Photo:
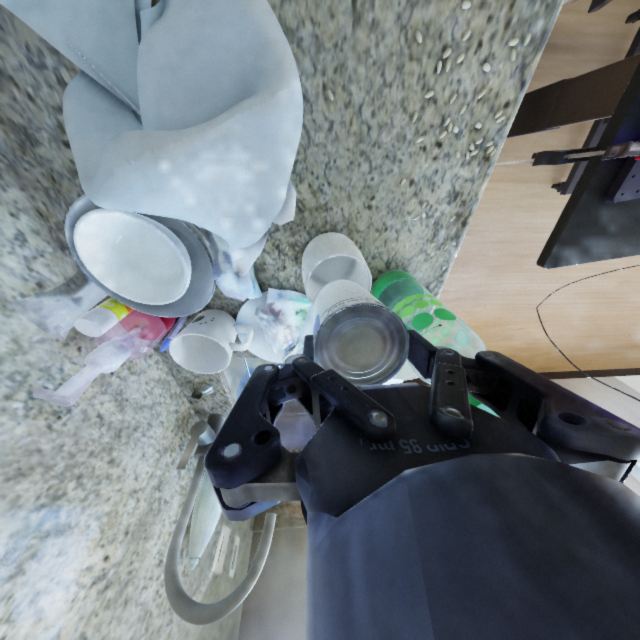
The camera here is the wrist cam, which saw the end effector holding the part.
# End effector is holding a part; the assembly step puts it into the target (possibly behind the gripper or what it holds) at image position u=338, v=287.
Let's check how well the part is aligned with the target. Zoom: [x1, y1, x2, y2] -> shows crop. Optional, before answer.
[230, 150, 480, 400]
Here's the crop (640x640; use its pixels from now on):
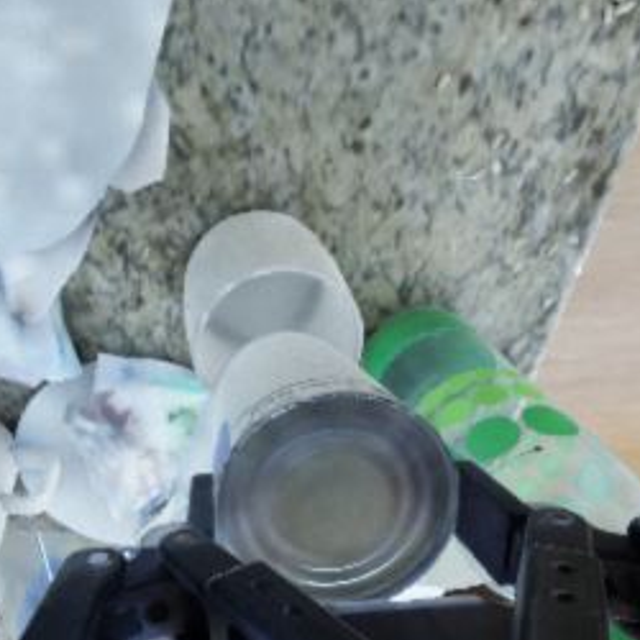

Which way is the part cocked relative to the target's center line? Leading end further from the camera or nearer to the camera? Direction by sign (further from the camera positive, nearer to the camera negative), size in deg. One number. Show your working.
Leading end at x=286, y=405
50 mm back along its center line: x=302, y=440
If it were straight, that would be at x=305, y=467
The difference has a component of 24.4 px nearer to the camera
At about 1.85 px/mm, that's 24.4 / 1.85 = 13.2 mm
Its tail end leans asin(13.2 / 50) = 15° that way, so its leading end points further from the camera
Answer: 15

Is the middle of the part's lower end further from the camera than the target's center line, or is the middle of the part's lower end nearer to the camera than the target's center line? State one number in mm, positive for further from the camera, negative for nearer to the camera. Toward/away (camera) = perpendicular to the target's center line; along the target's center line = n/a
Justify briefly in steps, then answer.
Leading end at x=286, y=405, target at x=278, y=350
Gap along the axis ≈ 19.4 mm
Pushed straight in, it lands at x=280, y=385
Its miss has a component of 34.0 px further from the camera
Scale that way ≈ 1.67 px/mm
Offset = 34.0 / 1.67 = 20.4 mm
Answer: 20.4

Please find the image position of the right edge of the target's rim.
x=356, y=324

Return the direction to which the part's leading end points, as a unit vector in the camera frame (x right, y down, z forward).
[-0.03, -0.35, 0.94]

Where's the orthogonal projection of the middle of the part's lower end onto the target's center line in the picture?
x=284, y=368
